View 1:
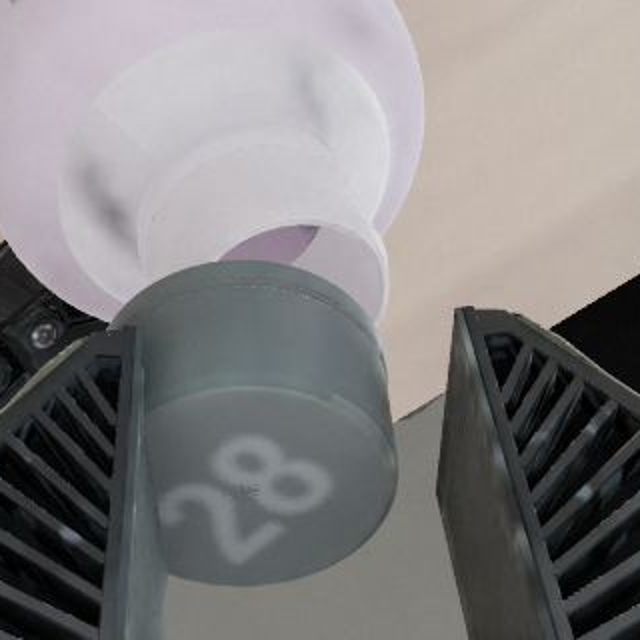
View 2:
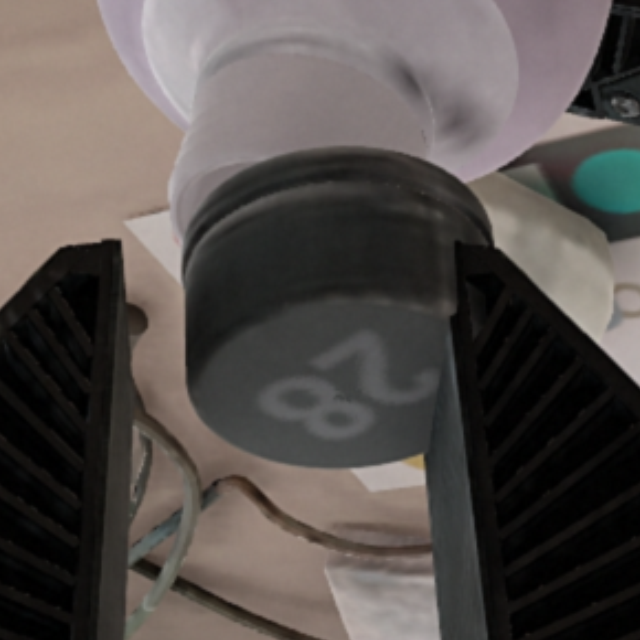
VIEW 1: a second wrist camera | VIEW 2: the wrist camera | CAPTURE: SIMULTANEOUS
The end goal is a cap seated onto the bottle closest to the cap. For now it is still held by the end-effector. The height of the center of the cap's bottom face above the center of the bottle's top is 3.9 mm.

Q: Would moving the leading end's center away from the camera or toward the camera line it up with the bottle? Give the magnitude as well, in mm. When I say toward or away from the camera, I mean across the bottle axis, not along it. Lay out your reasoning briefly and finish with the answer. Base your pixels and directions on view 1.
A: View 1: leading end at [240, 370], bottle at [285, 308]
View 2: leading end at [338, 248], bottle at [283, 234]
Let g be the gap along the axis, d the offset away from view 1's camera, and s the offset to the right in view 1
s ≈ -7.0 mm
In view 1 it looks 4.1 mm out along the axis: 0.67 g + 0.74 d + 0.03 s = 4.1
In view 2 it looks 0.0 mm out along the axis: 0.78 g - 0.58 d + 0.25 s = 0.0
Solving: g = 3.9 mm, d = 2.3 mm
Final answer: toward, 2.3 mm
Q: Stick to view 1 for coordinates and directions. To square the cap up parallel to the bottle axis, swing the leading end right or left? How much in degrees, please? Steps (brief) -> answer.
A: Leading end at [240, 370]
10 mm back along its center line: [243, 439]
If it were straight, that would be at [265, 436]
The difference has a component of 21.6 px left
At about 10.06 px/mm, that's 21.6 / 10.06 = 2.1 mm
Its tail end leans asin(2.1 / 10) = 12° that way, so its leading end points right
Final answer: left, 12 degrees
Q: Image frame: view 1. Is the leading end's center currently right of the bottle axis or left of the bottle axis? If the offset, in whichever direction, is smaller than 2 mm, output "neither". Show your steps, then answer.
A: Leading end at [240, 370], bottle at [285, 308]
Gap along the axis ≈ 3.9 mm
Pushed straight on, it lands at [231, 347]
Its miss has a component of 64.4 px left
Scale that way ≈ 9.17 px/mm
Offset = 64.4 / 9.17 = 7.0 mm
Final answer: left
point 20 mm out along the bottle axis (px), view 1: [344, 437]
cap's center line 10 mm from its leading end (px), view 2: [343, 330]
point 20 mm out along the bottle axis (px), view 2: [241, 393]
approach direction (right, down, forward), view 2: [0.15, -0.77, 0.62]
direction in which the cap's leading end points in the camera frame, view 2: [-0.08, -0.79, 0.61]
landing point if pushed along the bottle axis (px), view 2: [345, 219]
